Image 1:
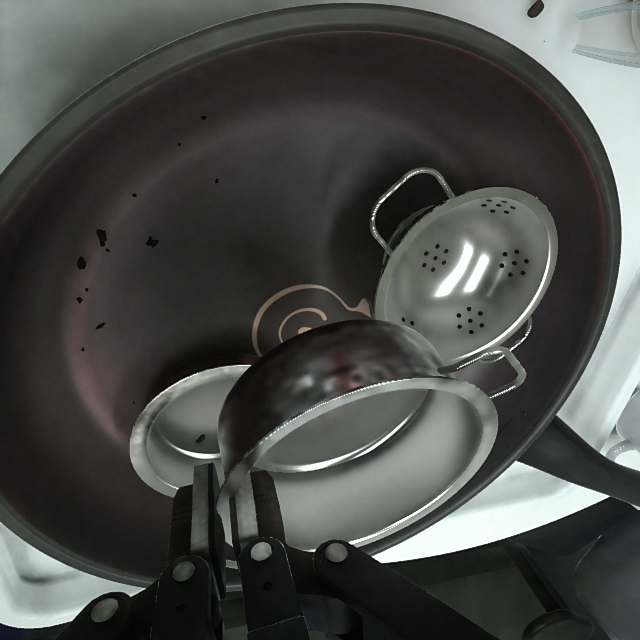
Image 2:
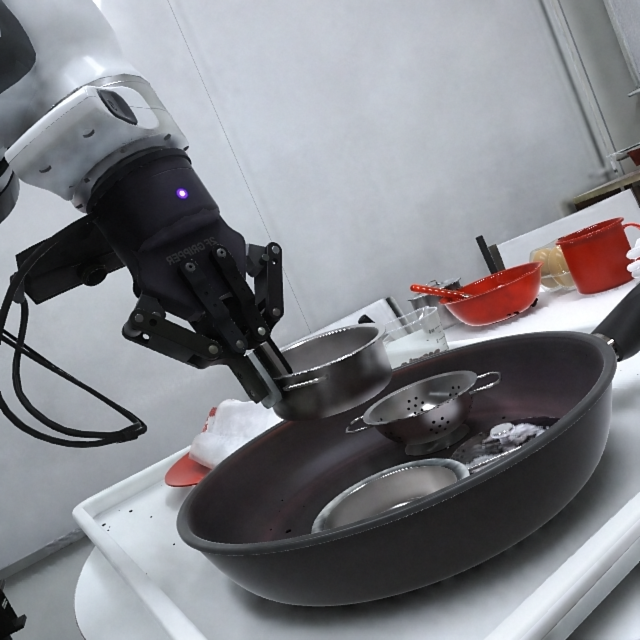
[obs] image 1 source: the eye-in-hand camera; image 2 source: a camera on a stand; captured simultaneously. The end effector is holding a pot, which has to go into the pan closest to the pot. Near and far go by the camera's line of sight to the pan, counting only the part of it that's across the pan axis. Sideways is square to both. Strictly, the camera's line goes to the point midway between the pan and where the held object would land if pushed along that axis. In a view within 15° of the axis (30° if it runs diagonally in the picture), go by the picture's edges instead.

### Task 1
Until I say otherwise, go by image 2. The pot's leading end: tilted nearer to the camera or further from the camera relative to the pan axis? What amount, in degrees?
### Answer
6° further
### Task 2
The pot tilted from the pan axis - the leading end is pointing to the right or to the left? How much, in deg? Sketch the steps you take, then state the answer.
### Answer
Leading end at (334, 395)
30 mm back along its center line: (321, 357)
If it were straight, that would be at (318, 357)
The difference has a component of 2.7 px to the right
At about 1.4 px/mm, that's 2.7 / 1.4 = 1.9 mm
Its tail end leans asin(1.9 / 30) = 4° that way, so its leading end points to the left
So: 4° left
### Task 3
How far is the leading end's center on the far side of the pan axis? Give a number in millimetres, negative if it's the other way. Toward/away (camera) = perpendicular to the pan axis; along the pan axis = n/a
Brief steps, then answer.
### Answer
Image 2: leading end at (334, 395), pan at (383, 418)
Image 1: leading end at (330, 401), pan at (338, 396)
Let g be the gap along the axis, d the offset away from image 2's camera, and s the offset to the right in image 2
s ≈ -25.2 mm
In image 2 it looks 28.5 mm out along the axis: 0.97 g + 0.26 d + 0.01 s = 28.5
In image 1 it looks -3.7 mm across the axis (right is positive): 0.83 d + 0.56 s = -3.7
Solving: g = 26.3 mm, d = 12.5 mm
So: 12.5
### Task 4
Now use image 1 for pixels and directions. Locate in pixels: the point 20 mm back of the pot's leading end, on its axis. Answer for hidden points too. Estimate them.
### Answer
(348, 443)
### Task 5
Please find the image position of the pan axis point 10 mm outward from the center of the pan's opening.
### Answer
(346, 411)
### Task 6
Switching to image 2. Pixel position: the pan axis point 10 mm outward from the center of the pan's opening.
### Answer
(377, 405)
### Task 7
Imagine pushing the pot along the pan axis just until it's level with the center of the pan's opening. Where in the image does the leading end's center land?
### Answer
(349, 428)
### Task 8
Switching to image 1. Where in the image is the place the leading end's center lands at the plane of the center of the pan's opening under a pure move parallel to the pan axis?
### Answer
(311, 361)
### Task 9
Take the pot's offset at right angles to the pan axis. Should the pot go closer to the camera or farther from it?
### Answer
Farther
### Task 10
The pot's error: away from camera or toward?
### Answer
Toward the camera.
